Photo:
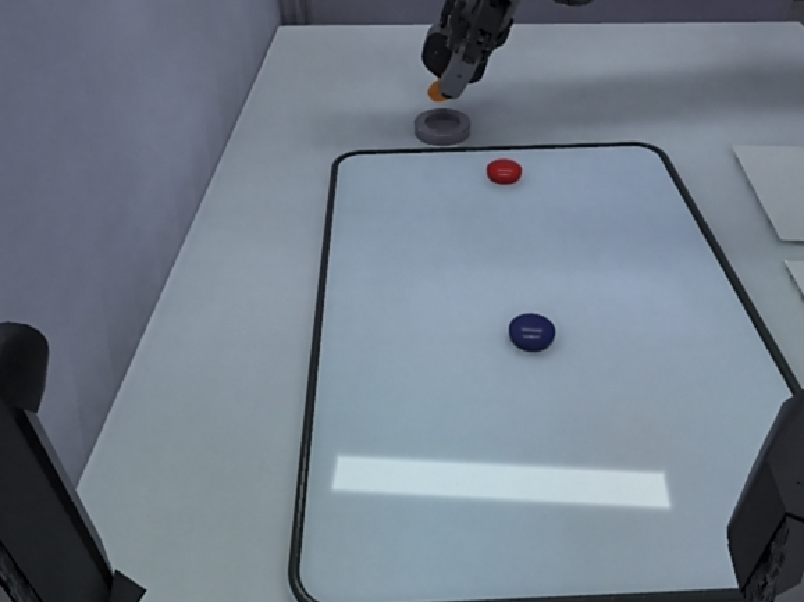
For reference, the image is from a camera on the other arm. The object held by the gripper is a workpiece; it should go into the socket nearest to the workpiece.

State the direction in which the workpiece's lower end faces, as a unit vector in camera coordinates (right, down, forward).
[0.36, 0.68, 0.64]
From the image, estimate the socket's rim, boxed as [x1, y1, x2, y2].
[424, 112, 460, 130]
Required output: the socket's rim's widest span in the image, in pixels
36 px
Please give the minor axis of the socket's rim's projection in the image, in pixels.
17 px
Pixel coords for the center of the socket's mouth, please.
[442, 121]
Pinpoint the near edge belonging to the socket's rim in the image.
[442, 130]
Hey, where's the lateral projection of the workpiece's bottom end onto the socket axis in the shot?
[442, 92]
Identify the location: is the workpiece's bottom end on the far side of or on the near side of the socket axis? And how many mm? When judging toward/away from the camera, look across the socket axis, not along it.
Can't tell exactly from this view: somewhere between 5 mm to the near side and 7 mm to the far side. A closer look or another angle would help.
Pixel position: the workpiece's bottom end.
[445, 92]
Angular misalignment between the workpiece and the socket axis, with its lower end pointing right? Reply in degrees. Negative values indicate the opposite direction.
+21
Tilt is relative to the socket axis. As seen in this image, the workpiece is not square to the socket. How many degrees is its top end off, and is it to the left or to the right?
21 degrees, to the left
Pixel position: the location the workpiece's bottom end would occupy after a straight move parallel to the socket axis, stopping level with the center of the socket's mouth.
[445, 121]
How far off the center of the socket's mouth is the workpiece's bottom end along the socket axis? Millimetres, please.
28 mm
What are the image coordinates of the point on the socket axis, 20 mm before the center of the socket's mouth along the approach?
[442, 101]
